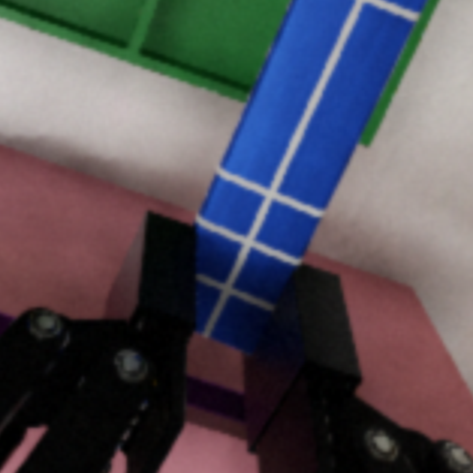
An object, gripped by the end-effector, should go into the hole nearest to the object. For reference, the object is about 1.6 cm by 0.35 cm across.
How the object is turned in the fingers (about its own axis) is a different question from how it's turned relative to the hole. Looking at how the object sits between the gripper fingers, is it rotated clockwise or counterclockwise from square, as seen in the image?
Clockwise
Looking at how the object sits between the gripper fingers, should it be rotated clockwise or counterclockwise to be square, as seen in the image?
Counterclockwise
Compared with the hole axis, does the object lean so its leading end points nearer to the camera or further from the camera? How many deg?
Nearer, 1°
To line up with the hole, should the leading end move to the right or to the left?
Right
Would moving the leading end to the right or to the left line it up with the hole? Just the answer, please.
Right
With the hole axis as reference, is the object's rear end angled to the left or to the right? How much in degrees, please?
0°
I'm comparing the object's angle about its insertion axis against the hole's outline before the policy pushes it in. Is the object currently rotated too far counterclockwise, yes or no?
No.
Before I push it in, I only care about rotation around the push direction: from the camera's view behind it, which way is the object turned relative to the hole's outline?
Clockwise
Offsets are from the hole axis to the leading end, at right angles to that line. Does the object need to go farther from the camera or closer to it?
Farther from the camera, by 2 mm.
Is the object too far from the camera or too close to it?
Too close to the camera, by 2 mm.
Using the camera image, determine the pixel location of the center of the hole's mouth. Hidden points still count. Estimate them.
(200, 393)
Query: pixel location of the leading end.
(204, 333)
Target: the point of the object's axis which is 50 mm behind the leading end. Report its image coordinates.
(344, 28)
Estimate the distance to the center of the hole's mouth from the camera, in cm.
13.5 cm
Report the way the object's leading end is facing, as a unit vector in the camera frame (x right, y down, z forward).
[-0.35, 0.90, 0.25]
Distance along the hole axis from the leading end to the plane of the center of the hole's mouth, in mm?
11 mm
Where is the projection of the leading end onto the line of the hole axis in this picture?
(227, 336)
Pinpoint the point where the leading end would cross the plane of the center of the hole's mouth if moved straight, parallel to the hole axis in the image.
(178, 390)
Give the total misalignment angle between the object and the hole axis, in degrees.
1°
